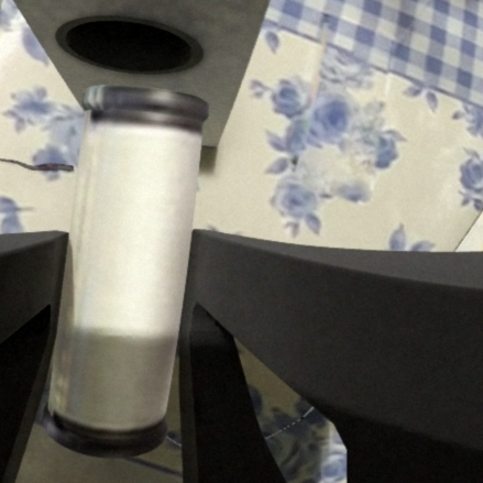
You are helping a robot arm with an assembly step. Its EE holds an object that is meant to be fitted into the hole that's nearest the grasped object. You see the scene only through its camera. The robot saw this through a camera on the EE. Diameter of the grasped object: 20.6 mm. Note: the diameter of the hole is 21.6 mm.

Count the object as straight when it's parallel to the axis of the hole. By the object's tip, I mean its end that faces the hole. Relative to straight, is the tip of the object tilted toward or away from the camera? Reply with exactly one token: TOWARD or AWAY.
TOWARD
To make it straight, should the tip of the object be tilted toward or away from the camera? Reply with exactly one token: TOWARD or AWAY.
AWAY
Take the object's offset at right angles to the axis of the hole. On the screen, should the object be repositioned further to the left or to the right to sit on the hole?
It should be repositioned further to the left.
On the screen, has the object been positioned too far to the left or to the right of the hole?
It has been positioned too far to the right.
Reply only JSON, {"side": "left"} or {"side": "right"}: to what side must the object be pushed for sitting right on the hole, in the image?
{"side": "left"}
